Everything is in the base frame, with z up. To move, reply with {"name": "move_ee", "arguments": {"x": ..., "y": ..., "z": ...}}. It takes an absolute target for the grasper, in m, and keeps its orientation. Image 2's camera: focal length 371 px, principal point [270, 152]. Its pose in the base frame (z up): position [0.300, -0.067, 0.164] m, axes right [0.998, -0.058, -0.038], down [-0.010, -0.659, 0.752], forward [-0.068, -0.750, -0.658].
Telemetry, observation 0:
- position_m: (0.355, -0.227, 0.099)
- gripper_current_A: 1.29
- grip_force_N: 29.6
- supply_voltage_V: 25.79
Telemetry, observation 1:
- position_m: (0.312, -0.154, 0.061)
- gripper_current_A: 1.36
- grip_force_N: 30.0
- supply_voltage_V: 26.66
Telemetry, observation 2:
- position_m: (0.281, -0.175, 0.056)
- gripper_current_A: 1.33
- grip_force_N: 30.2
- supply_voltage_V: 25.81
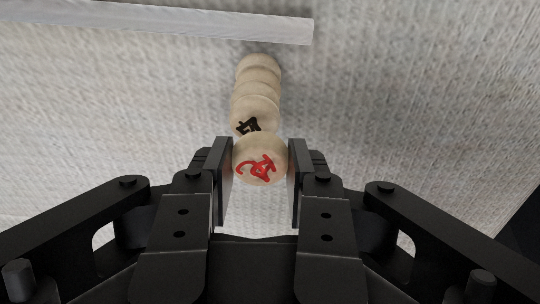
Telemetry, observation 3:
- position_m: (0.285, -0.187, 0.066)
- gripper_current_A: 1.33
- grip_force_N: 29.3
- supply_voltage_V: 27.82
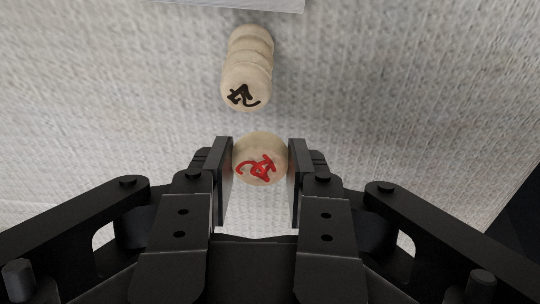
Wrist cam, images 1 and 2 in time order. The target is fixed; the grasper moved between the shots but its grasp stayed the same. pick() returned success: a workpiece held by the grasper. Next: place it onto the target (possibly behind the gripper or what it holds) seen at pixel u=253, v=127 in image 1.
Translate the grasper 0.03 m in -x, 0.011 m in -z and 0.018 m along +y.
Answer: {"name": "move_ee", "arguments": {"x": 0.255, "y": -0.169, "z": 0.055}}
